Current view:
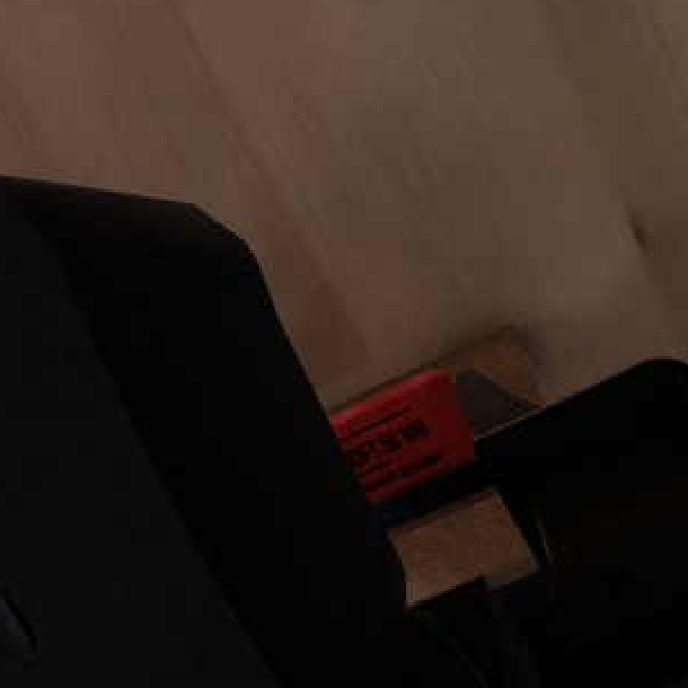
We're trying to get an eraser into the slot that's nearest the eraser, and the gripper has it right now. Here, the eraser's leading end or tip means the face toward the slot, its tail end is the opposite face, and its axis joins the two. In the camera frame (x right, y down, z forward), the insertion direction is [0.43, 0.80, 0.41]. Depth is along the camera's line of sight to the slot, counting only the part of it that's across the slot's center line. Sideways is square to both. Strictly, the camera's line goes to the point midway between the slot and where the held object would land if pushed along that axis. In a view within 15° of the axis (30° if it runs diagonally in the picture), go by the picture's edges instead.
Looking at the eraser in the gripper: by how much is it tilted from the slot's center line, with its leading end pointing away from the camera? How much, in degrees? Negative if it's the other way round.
-4.9

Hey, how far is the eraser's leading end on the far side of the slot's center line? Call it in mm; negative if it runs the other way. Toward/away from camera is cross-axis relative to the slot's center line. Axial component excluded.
0
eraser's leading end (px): (399, 480)
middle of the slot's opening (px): (412, 504)
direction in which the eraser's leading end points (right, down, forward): [0.45, 0.83, 0.33]
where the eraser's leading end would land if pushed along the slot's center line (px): (413, 503)
